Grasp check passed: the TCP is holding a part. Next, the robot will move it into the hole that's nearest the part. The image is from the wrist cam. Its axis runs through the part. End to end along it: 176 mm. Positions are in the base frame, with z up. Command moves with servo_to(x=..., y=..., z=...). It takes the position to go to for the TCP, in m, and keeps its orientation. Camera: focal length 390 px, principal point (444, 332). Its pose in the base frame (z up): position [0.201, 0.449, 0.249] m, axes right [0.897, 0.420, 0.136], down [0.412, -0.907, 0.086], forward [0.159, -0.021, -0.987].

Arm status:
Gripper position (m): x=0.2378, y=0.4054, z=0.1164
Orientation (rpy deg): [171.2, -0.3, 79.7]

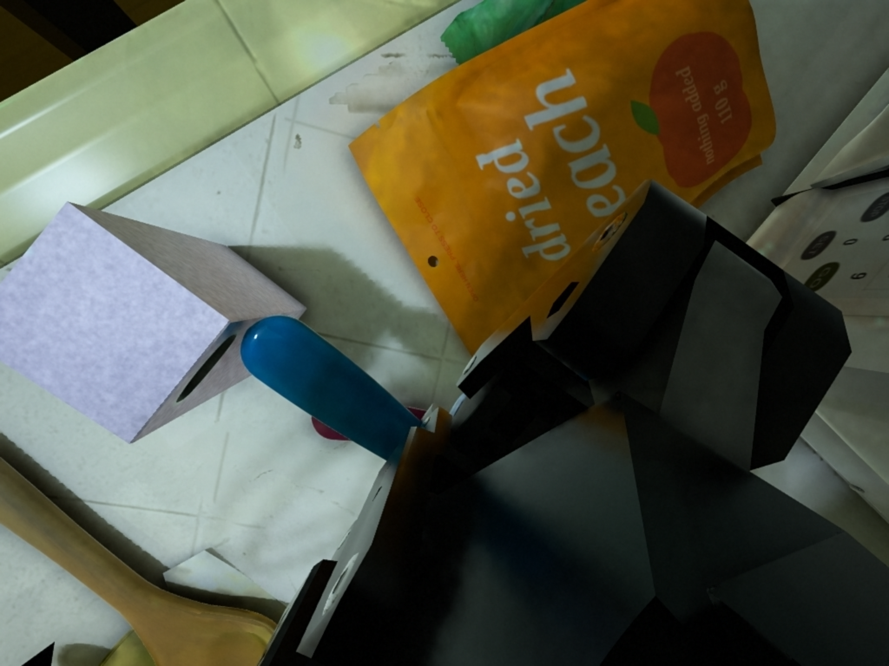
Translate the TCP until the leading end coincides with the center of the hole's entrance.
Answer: servo_to(x=0.2309, y=0.3887, z=0.1156)

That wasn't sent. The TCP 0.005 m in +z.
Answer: servo_to(x=0.2378, y=0.4054, z=0.1214)
